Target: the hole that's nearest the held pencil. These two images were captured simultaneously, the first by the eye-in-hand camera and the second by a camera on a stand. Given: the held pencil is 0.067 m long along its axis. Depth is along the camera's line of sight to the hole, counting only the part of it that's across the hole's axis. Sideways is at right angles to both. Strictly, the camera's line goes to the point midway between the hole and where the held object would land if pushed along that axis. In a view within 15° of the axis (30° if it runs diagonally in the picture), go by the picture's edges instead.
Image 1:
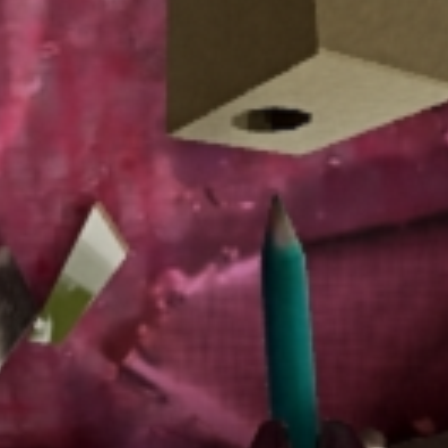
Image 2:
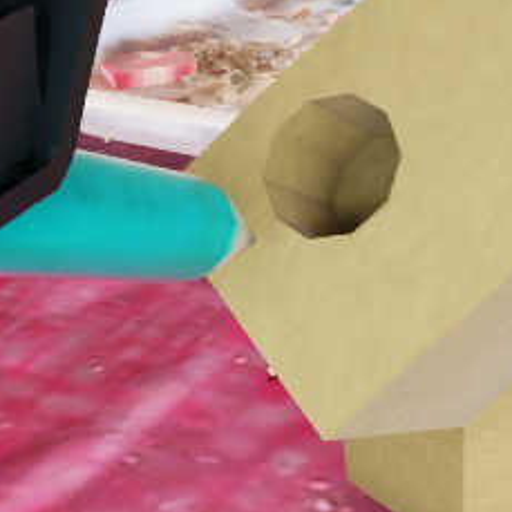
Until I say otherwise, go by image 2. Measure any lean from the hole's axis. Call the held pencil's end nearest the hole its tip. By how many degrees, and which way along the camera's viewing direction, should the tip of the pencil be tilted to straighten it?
1.7° toward the camera

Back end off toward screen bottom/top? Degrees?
Toward screen bottom, 2.9°

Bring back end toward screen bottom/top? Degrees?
Toward screen top, 2.9°

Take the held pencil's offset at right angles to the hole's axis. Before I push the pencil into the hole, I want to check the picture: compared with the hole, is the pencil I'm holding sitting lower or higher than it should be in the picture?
lower

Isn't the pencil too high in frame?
No
